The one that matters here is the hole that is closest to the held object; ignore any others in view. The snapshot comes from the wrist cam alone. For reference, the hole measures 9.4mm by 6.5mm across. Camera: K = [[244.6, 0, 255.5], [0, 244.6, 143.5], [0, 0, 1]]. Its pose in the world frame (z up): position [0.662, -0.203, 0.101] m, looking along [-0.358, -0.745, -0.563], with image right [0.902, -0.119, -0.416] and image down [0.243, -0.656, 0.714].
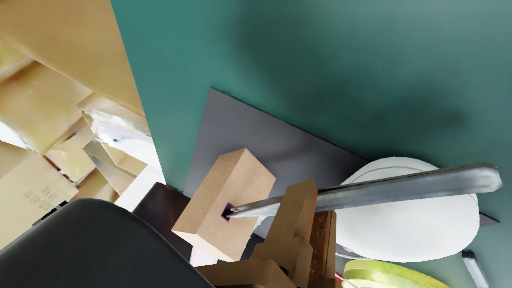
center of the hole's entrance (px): [228, 211]
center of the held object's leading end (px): [228, 212]
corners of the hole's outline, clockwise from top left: [228, 202], [234, 208], [228, 220], [221, 215]
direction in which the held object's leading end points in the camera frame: [-0.70, 0.27, 0.66]
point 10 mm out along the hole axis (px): [237, 211]
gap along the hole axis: 0.5 mm
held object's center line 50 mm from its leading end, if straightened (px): [285, 213]
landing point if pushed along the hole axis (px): [228, 212]

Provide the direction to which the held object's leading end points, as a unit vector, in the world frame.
[-0.80, -0.59, 0.12]

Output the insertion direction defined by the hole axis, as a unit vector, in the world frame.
[-0.81, -0.59, 0.00]

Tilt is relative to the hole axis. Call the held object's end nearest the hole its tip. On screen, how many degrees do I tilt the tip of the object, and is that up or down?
6°, up

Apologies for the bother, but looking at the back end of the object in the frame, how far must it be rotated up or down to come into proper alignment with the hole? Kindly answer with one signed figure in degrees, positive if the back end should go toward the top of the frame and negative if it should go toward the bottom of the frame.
-6°

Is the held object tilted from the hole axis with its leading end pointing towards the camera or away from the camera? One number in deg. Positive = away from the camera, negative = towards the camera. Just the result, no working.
-4

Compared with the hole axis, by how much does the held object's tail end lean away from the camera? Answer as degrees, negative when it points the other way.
4

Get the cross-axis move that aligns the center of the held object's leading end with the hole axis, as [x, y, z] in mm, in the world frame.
[-0.2, 0.3, -0.4]
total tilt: 7°
